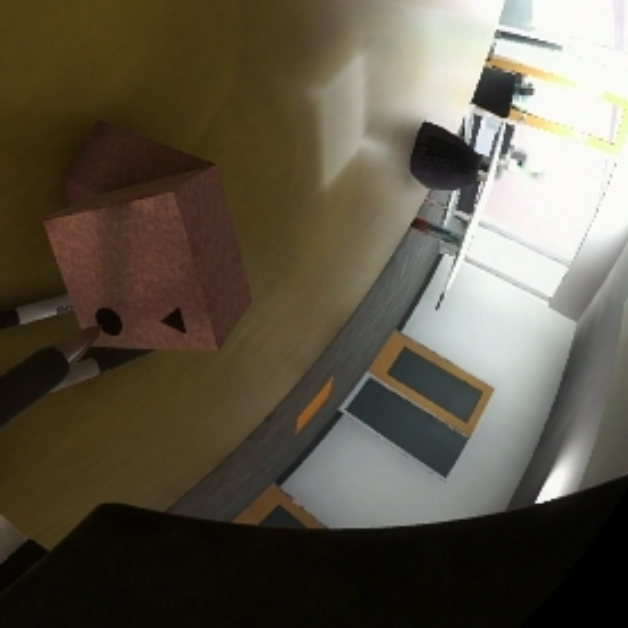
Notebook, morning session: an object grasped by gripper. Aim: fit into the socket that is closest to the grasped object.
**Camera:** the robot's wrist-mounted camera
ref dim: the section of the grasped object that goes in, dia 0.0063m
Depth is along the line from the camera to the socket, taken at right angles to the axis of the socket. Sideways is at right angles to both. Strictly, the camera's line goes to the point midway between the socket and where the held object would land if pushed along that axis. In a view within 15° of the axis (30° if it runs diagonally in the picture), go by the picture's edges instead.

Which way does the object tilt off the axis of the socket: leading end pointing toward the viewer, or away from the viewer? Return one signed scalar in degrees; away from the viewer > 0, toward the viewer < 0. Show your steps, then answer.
If it were straight, the object would be seen about 49° from end-on
It's seen about 50° from end-on
Its tail end leans 50 - 49 = 1° away from the viewer, so its leading end points toward the viewer
Answer: -1

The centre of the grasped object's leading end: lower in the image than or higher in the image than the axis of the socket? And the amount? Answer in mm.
0.4 mm higher

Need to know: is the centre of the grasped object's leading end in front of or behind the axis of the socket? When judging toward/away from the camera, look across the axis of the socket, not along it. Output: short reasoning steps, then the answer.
Leading end at (101, 325), socket at (108, 321)
Gap along the axis ≈ 4.8 mm
Pushed straight in, it lands at (111, 317)
Its miss has a component of 4.2 px toward the viewer
Scale that way ≈ 2.37 px/mm
Offset = 4.2 / 2.37 = 1.8 mm
Answer: in front

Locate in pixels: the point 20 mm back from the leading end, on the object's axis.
(52, 364)

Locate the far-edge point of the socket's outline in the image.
(100, 328)

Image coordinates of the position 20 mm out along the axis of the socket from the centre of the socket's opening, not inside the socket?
(63, 357)

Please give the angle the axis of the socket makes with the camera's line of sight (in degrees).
48

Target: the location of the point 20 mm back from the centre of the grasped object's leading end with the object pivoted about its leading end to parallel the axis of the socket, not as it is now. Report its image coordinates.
(52, 363)
